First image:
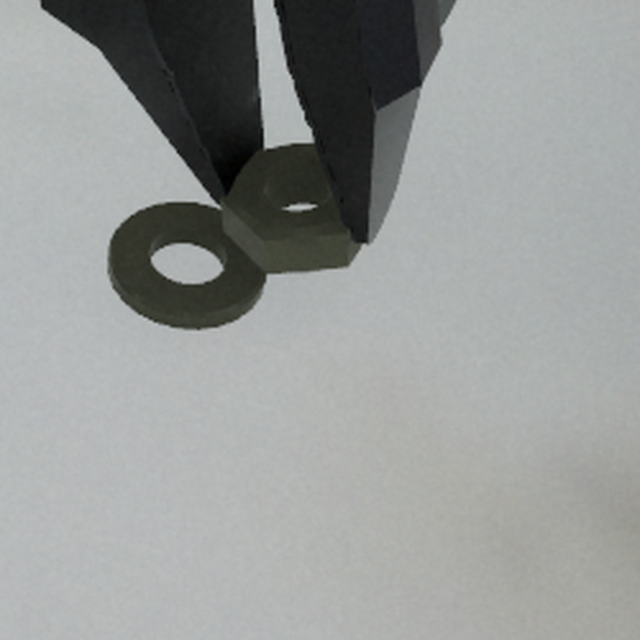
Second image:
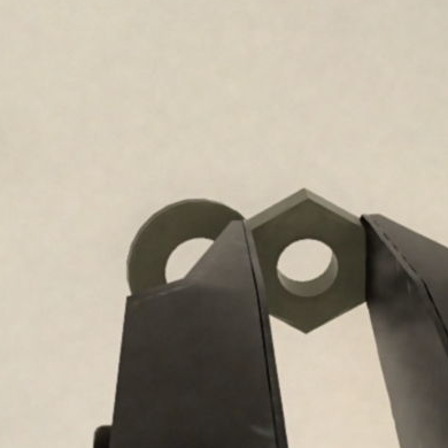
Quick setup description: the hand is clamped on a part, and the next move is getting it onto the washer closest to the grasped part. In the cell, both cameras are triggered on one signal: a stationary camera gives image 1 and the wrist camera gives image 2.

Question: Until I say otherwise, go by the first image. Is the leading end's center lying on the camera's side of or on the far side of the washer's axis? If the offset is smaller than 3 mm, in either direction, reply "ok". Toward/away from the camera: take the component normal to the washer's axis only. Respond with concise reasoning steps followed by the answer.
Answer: The first image: leading end at [302, 229], washer at [187, 255]
The second image: leading end at [302, 252], washer at [198, 271]
Let g be the gap along the axis, d the offset away from the first image's camera, and s the offset to the right in the first image
s ≈ 11.4 mm
In the first image it looks 4.5 mm out along the axis: 0.68 g + 0.73 d - 0.03 s = 4.5
In the second image it looks 6.3 mm out along the axis: 0.32 g - 0.9 d + 0.31 s = 6.3
Solving: g = 7.5 mm, d = -0.4 mm
Answer: ok
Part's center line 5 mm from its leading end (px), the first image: [298, 194]
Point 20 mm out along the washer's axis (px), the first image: [206, 122]
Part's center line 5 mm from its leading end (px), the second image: [306, 265]
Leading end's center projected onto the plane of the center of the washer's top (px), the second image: [284, 238]
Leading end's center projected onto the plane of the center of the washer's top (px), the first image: [292, 277]
